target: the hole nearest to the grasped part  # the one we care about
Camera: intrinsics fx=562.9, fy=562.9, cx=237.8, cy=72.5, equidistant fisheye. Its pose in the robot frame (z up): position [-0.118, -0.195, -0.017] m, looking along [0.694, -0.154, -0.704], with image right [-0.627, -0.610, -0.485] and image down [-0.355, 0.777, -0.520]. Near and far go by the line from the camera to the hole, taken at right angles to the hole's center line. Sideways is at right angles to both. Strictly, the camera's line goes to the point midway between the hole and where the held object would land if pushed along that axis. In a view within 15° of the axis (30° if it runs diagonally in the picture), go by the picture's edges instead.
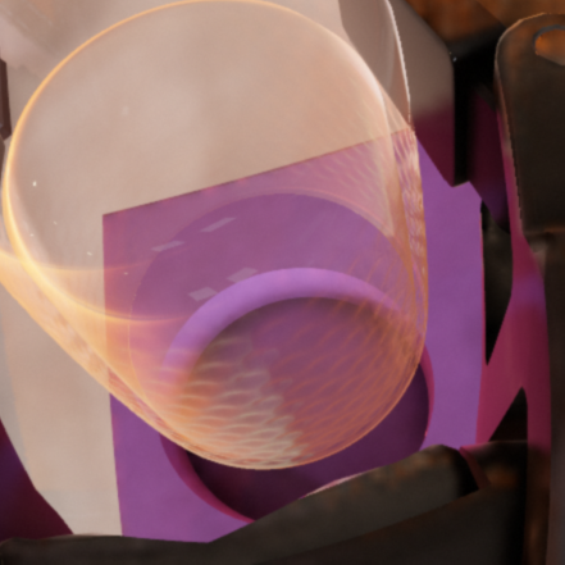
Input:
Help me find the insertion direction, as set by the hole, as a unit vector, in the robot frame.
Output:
[0.07, 0.31, -0.95]

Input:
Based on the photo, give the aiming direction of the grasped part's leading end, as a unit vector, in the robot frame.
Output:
[0.09, 0.31, -0.95]

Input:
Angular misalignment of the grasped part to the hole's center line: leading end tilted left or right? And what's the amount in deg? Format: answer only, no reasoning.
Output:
Left, 1 degree

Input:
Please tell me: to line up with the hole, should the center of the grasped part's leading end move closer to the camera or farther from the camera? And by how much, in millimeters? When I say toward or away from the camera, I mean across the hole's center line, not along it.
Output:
Closer, 11.8 mm

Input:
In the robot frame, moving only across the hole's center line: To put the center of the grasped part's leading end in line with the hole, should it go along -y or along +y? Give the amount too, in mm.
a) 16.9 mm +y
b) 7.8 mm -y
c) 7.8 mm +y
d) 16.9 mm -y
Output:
c

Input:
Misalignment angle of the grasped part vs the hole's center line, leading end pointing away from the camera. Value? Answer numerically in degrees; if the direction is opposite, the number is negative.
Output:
1

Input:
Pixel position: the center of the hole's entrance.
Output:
(290, 391)

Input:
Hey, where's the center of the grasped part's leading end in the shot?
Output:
(267, 316)

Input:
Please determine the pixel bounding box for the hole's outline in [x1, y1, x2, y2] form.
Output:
[155, 268, 434, 527]

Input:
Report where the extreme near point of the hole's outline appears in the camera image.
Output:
(363, 507)

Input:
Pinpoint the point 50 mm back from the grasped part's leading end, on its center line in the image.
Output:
(218, 215)

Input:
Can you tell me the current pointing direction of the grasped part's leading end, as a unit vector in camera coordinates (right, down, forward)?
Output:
[0.21, 0.70, 0.68]

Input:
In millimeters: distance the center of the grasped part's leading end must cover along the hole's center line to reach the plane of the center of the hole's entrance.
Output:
28.0 mm

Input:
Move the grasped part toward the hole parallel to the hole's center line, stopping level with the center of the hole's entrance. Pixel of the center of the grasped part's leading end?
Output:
(286, 349)

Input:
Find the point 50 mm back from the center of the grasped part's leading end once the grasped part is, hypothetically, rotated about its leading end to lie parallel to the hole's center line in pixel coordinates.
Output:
(213, 213)
